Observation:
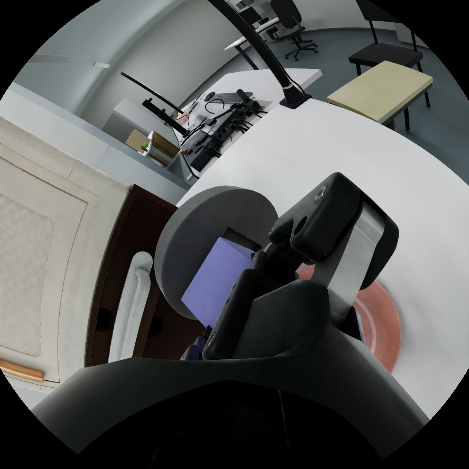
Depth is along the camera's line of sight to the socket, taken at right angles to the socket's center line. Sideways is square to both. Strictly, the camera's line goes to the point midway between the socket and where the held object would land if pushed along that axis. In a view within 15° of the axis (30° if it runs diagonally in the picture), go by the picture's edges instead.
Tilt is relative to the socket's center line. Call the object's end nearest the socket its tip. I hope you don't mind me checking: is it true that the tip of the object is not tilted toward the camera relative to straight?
No
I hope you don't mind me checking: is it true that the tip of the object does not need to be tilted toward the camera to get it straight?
Yes
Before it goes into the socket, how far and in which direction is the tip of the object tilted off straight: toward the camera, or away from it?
14.0° toward the camera
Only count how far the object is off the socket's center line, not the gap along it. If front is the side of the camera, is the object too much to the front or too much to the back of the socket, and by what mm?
Too much to the front, 24.0 mm.
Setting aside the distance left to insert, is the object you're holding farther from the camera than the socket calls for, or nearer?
Nearer
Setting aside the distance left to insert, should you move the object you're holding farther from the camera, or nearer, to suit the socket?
Farther
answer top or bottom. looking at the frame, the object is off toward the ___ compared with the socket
bottom
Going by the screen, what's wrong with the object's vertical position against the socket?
It's low
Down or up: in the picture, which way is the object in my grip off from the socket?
down
